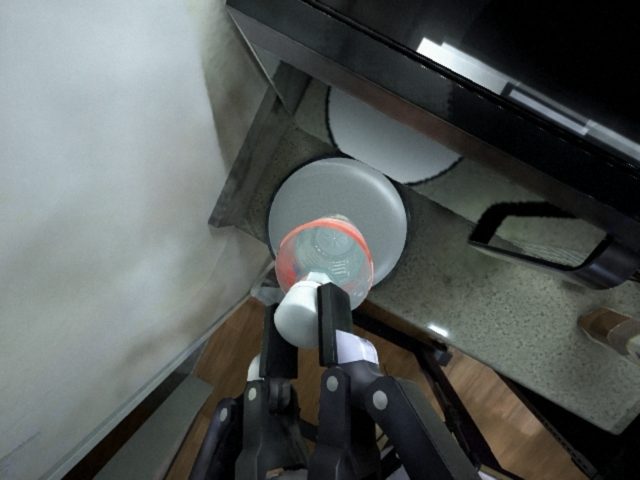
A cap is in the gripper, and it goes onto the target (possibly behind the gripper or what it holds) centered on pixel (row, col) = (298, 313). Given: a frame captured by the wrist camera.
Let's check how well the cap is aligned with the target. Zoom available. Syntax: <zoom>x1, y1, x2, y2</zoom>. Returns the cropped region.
<zoom>270, 260, 370, 360</zoom>
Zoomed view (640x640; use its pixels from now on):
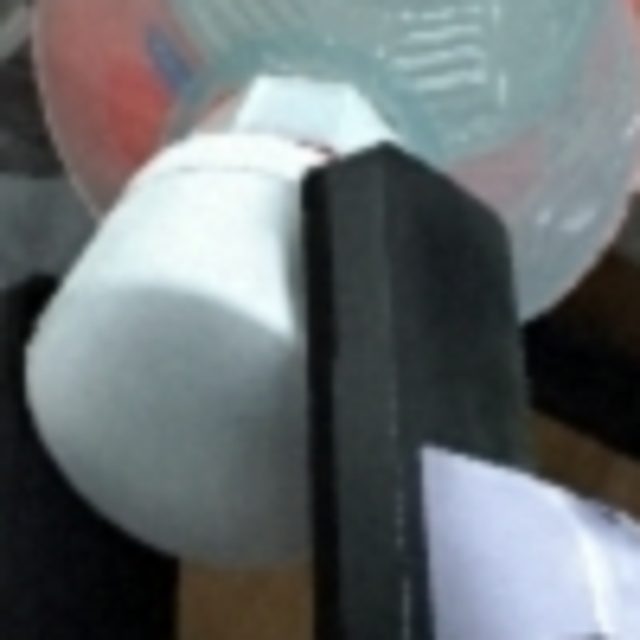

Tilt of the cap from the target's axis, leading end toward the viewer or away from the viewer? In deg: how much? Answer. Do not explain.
18.0° toward

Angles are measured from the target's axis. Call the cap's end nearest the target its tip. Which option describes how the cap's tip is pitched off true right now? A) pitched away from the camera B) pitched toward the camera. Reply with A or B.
B

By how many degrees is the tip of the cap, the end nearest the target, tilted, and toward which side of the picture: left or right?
7.2° to the right
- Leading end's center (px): [269, 278]
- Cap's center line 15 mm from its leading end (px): [209, 388]
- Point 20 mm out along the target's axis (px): [247, 334]
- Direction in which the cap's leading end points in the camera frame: [0.30, -0.38, 0.87]
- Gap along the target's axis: 8.7 mm
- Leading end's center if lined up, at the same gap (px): [265, 280]
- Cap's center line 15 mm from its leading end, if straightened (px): [245, 351]
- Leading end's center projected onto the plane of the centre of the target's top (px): [281, 242]
